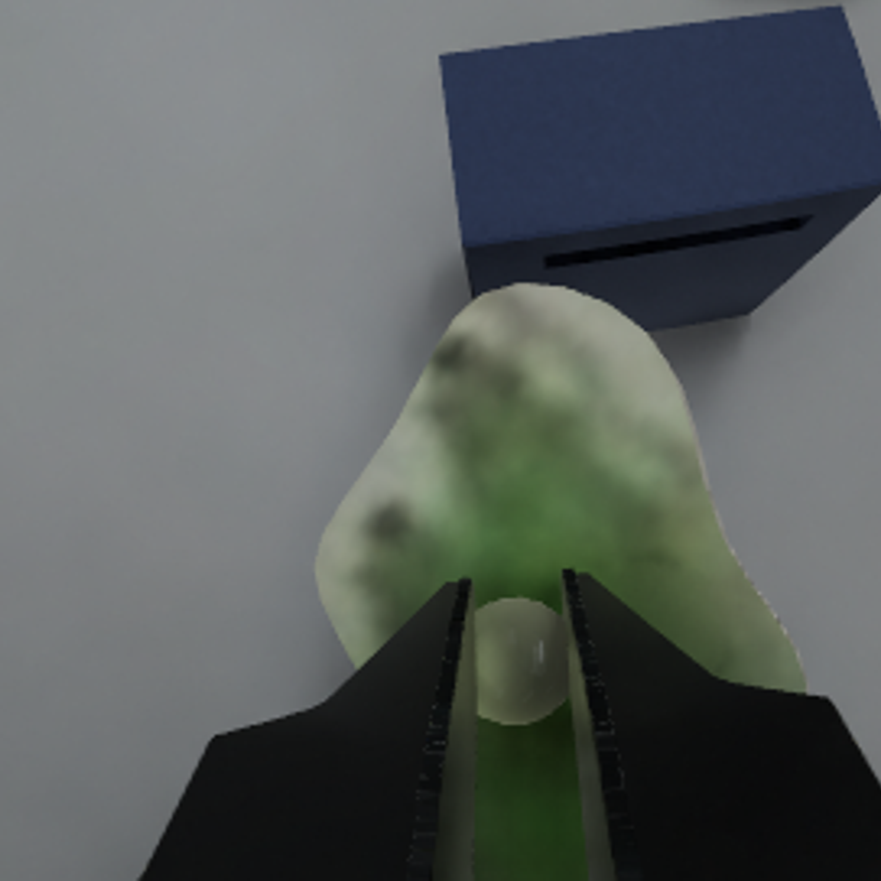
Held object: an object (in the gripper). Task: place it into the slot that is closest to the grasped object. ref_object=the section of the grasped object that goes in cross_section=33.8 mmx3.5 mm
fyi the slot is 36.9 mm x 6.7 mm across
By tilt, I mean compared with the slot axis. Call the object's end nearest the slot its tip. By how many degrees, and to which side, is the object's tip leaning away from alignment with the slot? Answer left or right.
1.8 degrees, left
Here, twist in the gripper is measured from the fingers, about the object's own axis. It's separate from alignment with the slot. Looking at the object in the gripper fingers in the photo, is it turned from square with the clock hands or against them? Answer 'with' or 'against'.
against
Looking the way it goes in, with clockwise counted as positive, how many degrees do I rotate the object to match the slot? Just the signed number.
+24.5
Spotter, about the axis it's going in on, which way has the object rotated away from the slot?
Counterclockwise
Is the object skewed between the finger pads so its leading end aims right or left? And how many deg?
left, 3.2°
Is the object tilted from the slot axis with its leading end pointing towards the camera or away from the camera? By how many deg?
away, 12.2°
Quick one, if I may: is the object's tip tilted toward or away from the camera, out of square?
Away
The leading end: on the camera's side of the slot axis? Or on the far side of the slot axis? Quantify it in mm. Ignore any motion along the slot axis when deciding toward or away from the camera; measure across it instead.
camera's side, 19 mm
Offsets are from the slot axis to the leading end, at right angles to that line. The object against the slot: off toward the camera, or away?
toward the camera
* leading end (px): x=506, y=293
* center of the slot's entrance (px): x=680, y=242
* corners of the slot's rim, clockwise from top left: x=545, y=255, x=816, y=213, x=802, y=228, x=543, y=269
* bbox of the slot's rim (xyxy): [543, 213, 816, 269]
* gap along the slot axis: 7 mm
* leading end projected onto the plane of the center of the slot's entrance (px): x=498, y=231
